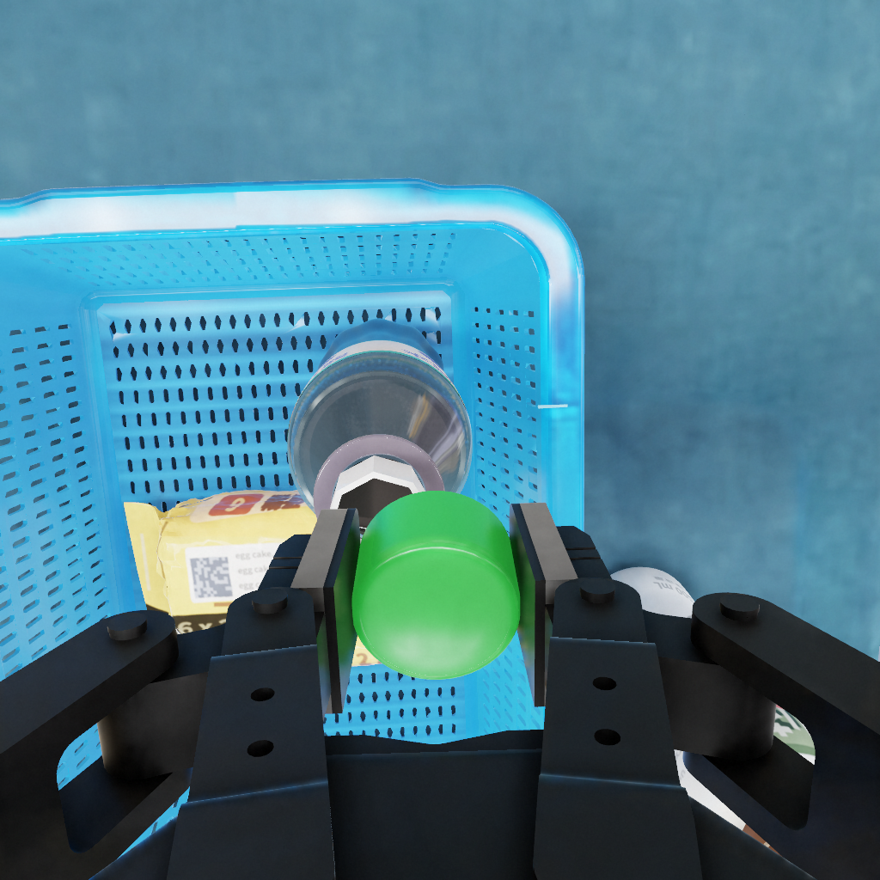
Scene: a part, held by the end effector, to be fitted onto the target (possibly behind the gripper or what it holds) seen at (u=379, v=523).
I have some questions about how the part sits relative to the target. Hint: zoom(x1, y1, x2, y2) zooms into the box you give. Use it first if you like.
zoom(290, 390, 630, 730)
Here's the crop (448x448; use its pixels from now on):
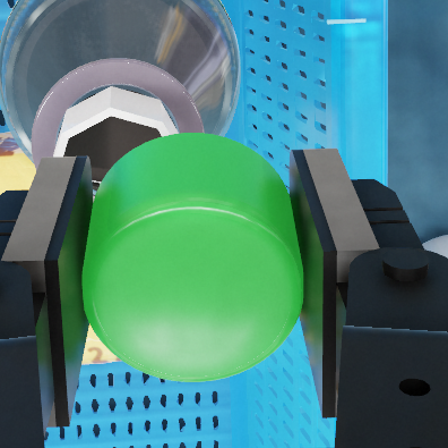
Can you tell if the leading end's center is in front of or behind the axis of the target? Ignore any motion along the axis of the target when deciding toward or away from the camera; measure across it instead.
in front
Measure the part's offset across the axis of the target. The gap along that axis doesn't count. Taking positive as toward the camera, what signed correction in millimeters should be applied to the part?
-1.6 mm
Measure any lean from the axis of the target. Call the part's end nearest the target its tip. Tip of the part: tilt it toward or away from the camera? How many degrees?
Away, 10.8°
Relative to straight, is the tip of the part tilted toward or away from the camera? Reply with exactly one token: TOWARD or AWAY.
TOWARD
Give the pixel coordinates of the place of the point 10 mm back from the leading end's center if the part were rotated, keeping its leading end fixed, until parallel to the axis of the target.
[196, 248]
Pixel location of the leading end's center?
[192, 222]
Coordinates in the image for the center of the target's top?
[118, 176]
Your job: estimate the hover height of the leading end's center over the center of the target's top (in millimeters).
29.6 mm
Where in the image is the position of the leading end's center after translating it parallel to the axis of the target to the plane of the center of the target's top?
[181, 162]
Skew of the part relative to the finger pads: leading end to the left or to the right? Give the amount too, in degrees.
right, 0.2 deg
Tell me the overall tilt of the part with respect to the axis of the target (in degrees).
11.5 deg
